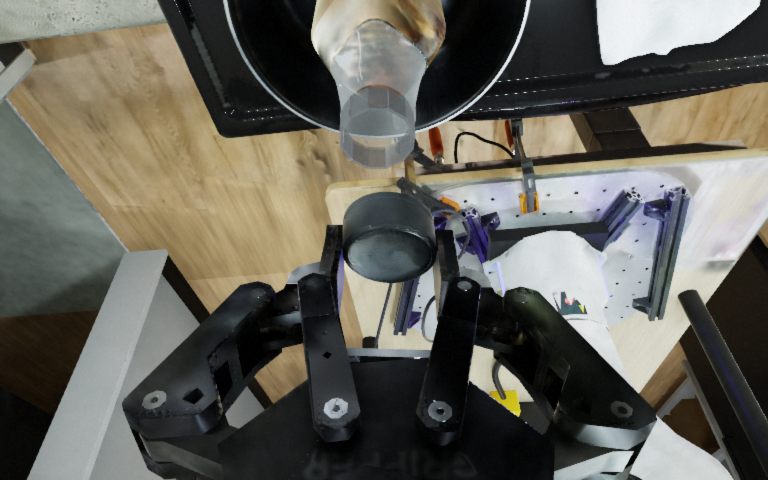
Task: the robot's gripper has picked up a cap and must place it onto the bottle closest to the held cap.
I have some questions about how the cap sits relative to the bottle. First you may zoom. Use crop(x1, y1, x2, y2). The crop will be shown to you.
crop(320, 60, 550, 290)
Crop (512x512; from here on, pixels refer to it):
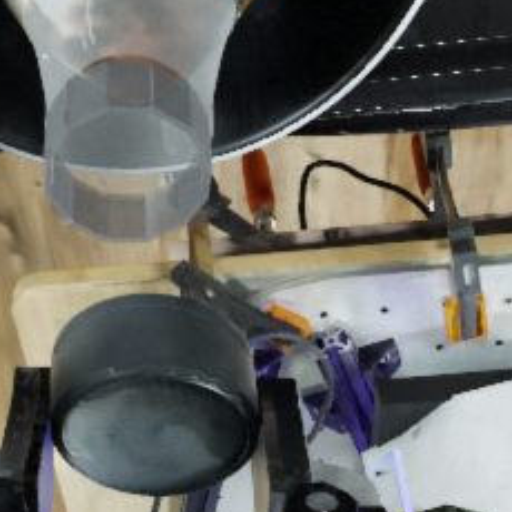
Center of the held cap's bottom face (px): (152, 362)
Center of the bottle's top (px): (127, 178)
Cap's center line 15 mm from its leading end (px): (154, 421)
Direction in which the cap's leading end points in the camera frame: [-0.01, -0.76, 0.64]
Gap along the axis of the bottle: 0.032 m
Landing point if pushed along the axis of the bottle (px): (150, 253)
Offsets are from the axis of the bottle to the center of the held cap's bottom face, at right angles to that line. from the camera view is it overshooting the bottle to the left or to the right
to the right
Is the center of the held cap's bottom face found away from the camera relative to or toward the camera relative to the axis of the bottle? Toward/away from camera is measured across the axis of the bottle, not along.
Away
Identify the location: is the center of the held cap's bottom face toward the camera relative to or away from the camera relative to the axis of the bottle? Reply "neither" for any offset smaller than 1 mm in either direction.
Away
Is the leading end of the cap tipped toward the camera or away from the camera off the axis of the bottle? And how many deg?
Toward, 1°
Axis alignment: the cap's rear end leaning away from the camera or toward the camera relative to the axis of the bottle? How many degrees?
Away, 1°
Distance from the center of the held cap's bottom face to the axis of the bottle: 0.021 m
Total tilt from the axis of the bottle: 1°
